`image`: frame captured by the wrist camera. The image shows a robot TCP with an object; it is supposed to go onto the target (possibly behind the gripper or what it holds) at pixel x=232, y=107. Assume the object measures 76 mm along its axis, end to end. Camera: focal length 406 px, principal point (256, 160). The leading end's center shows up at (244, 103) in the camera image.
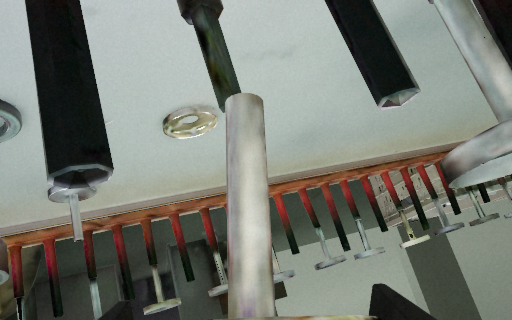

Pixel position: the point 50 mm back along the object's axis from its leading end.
(250, 259)
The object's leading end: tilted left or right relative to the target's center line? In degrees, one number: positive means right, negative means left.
12
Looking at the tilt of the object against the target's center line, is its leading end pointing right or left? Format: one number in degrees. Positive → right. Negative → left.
12
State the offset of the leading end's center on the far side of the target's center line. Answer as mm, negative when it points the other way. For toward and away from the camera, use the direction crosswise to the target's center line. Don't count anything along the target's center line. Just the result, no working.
-5.7
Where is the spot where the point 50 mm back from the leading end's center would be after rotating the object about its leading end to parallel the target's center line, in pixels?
(288, 255)
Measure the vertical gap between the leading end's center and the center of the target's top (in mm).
2.4 mm
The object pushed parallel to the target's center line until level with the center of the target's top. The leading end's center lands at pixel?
(242, 97)
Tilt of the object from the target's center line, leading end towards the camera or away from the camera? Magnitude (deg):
Away, 6°
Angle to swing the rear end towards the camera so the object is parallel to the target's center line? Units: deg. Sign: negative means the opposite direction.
-6
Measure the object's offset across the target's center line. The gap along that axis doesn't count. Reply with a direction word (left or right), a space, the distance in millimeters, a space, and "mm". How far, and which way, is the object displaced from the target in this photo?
right 4.1 mm
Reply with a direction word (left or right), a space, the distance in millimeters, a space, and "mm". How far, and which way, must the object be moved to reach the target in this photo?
left 4.1 mm
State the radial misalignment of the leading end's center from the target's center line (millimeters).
7.0 mm
